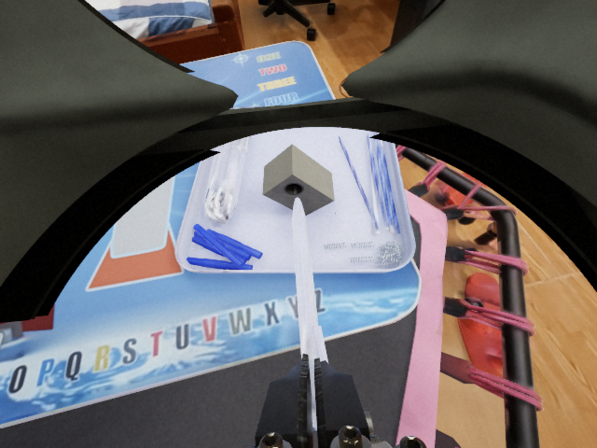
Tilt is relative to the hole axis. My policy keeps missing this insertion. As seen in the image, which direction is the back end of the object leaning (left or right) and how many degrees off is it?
Right, 2.9 degrees
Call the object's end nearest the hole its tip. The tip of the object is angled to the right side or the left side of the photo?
It is angled to the left side.
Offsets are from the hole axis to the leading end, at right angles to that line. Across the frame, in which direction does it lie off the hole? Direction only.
right
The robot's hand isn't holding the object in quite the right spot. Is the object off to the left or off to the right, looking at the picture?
It's off to the right.
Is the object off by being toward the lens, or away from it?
Toward the lens, 4.2 mm.
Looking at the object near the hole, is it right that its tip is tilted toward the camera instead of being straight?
No
